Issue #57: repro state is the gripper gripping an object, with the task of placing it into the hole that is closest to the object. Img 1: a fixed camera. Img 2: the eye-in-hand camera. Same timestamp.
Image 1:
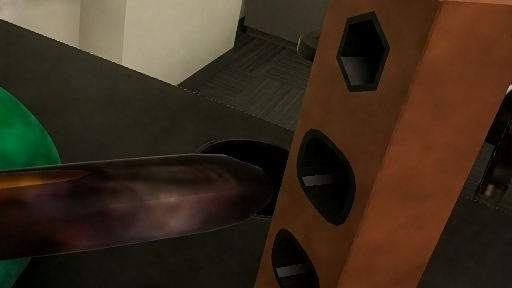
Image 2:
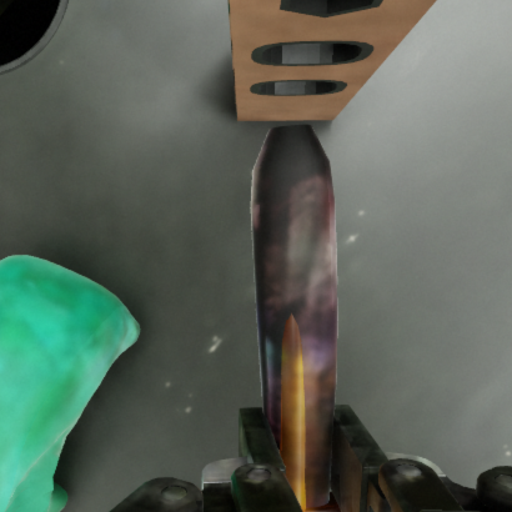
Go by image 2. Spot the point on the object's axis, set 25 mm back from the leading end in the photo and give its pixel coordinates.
(290, 226)
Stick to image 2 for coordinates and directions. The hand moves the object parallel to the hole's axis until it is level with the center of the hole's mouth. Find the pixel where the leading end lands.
(293, 59)
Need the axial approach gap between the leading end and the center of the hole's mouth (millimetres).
16.3
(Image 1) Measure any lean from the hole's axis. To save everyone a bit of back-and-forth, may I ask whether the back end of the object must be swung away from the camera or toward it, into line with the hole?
Away
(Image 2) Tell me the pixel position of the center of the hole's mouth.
(310, 54)
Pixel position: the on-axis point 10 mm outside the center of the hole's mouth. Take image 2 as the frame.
(308, 98)
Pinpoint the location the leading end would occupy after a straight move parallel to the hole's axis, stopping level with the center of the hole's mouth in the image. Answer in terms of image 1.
(313, 179)
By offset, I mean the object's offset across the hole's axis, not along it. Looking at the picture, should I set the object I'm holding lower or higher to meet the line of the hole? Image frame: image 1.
higher
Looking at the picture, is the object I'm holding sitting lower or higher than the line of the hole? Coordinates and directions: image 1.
lower
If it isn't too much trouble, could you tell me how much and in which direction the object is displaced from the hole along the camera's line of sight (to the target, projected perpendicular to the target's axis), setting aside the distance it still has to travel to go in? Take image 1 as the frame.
5.5 mm away from the camera
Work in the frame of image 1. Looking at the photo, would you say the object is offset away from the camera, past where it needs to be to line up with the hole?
Yes
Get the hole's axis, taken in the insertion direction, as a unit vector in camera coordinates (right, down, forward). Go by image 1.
[0.89, -0.06, 0.45]
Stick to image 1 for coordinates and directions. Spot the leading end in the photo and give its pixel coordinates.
(263, 185)
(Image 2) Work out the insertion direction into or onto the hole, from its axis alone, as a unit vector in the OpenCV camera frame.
[0.01, -0.98, -0.22]
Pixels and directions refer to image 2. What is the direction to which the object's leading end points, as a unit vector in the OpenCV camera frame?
[-0.03, -0.99, -0.16]
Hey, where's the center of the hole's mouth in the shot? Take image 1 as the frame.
(323, 176)
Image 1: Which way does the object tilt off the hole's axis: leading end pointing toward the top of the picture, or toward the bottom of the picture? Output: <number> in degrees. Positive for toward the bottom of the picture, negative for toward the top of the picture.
1
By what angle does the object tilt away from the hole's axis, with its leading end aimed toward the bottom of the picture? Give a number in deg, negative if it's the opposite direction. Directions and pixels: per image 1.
1
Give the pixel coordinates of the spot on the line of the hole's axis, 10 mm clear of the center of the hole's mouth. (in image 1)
(292, 179)
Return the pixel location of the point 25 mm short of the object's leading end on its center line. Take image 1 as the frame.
(178, 192)
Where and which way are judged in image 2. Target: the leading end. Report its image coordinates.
(290, 127)
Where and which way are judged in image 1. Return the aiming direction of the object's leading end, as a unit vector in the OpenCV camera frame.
[0.86, -0.04, 0.51]
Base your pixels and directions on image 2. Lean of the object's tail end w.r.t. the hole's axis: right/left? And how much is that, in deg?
3 deg right
